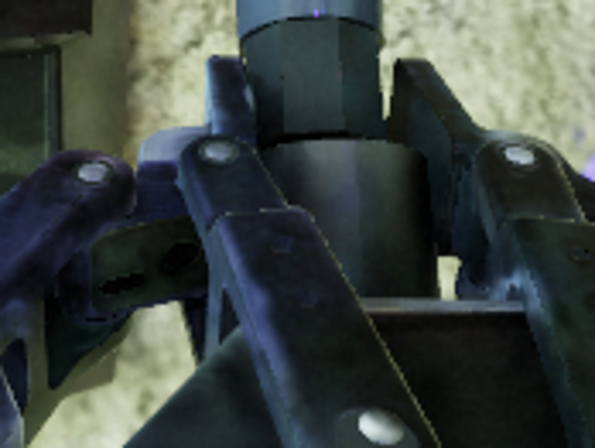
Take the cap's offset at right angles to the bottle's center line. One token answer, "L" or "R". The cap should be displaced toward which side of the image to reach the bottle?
L

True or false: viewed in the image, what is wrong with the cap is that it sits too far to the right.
True

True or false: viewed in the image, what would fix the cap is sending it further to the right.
False
